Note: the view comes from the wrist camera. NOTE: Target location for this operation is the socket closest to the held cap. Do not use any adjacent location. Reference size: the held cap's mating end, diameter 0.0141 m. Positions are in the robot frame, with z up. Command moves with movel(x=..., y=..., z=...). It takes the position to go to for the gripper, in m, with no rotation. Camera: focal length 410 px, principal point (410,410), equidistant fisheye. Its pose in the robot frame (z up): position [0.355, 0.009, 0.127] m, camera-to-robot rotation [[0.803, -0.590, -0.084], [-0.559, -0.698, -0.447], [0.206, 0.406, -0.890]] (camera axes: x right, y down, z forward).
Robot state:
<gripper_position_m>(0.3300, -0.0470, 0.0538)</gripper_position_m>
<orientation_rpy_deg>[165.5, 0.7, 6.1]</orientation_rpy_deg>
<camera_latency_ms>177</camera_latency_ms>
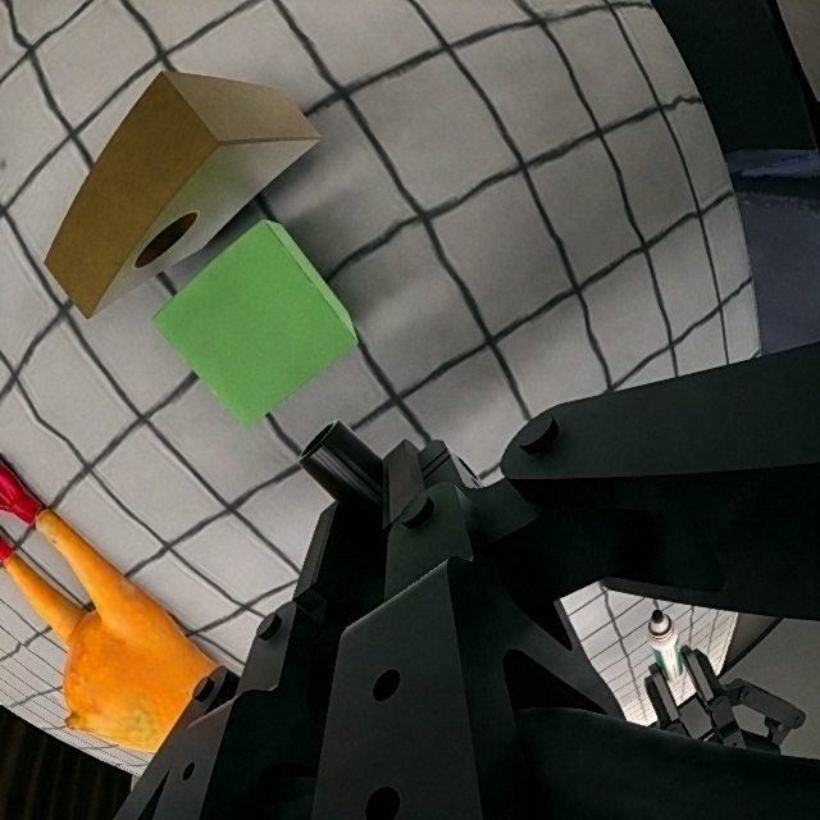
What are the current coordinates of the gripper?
(0.3300, -0.0470, 0.0538)

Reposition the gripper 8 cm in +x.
movel(x=0.4100, y=-0.0470, z=0.0538)
